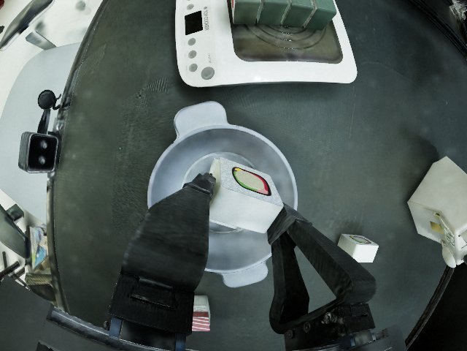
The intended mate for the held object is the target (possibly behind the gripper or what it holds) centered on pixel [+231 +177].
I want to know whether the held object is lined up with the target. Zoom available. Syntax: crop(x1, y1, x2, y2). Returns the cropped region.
crop(140, 120, 290, 270)
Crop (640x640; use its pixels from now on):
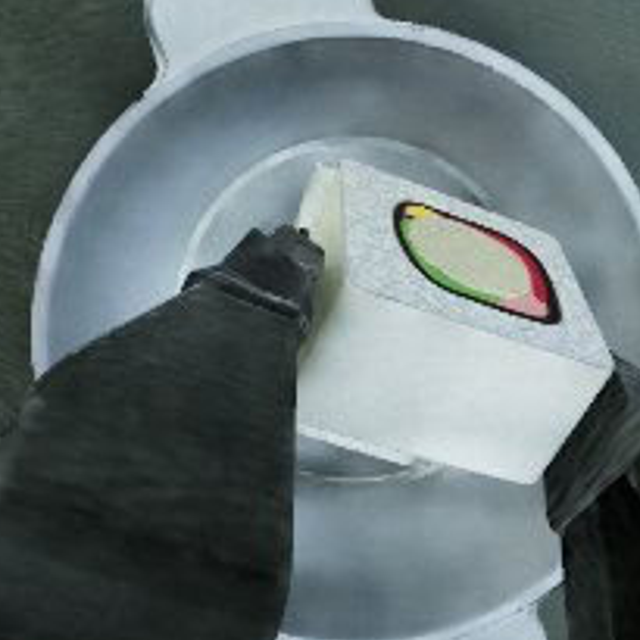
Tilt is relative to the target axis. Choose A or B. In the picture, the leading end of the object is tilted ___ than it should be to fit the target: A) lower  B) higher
B
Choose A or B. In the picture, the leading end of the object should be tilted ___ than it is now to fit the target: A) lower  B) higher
A
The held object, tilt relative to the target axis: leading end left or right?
Left
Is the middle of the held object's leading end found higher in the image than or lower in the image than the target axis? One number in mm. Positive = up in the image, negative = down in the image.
-0.2
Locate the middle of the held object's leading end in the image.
[391, 252]
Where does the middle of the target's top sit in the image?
[390, 247]
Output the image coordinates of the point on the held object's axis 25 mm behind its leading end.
[404, 332]
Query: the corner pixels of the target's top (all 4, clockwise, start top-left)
[315, 162], [498, 220], [463, 328], [281, 273]
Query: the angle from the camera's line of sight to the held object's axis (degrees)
30.0
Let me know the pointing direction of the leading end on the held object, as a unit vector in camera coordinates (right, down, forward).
[-0.09, -0.48, 0.87]
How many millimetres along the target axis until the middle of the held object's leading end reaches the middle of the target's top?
Unclear when looking along the axis: roughly 0 to 15 mm. A look from the side would help.
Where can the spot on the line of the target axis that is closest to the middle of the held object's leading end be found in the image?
[392, 251]
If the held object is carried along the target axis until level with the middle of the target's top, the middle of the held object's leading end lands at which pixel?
[390, 247]
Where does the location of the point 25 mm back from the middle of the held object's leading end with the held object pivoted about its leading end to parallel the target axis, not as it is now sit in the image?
[398, 270]
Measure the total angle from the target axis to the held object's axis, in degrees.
23.4
